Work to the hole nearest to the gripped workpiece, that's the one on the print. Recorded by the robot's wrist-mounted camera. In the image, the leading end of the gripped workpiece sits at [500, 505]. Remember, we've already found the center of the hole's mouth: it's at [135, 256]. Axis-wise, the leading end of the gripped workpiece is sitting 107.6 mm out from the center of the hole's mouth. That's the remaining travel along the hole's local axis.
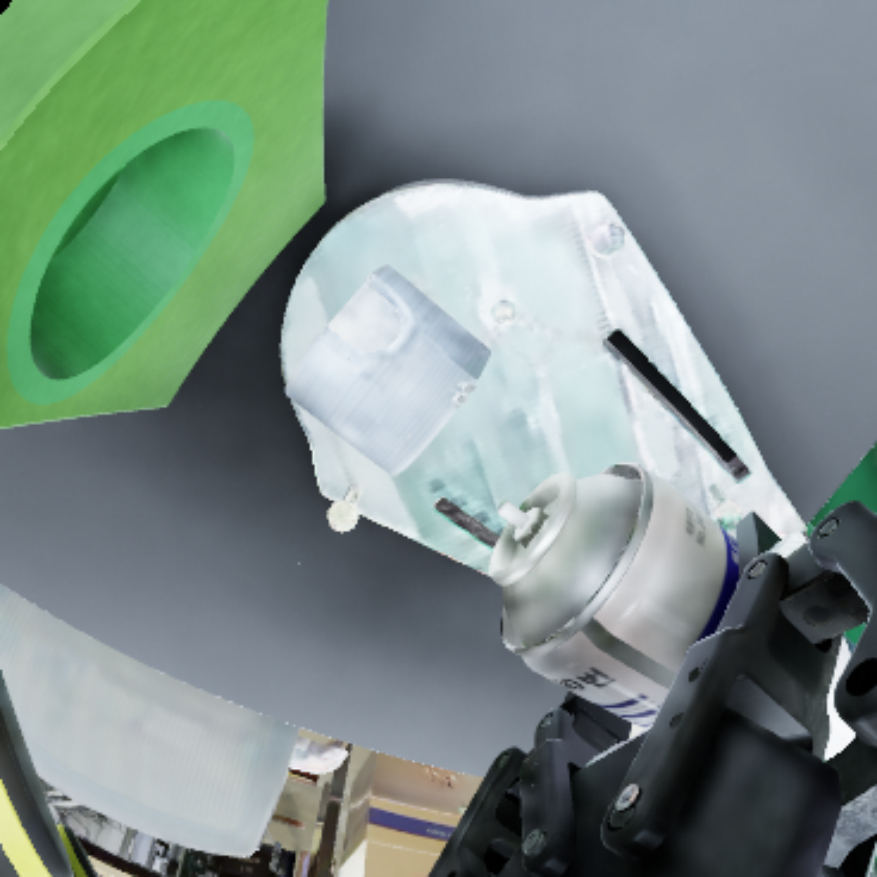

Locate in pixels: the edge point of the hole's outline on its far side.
[173, 284]
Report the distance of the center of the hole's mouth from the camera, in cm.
13.9 cm
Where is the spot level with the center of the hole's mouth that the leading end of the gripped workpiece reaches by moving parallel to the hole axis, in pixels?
[153, 231]
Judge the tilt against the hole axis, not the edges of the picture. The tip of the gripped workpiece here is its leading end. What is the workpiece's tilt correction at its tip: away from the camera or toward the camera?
The tip needs 8° toward the camera.
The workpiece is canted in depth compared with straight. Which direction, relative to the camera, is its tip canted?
Away from the camera
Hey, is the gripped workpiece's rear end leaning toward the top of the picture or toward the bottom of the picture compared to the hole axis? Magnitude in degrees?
up, 1°
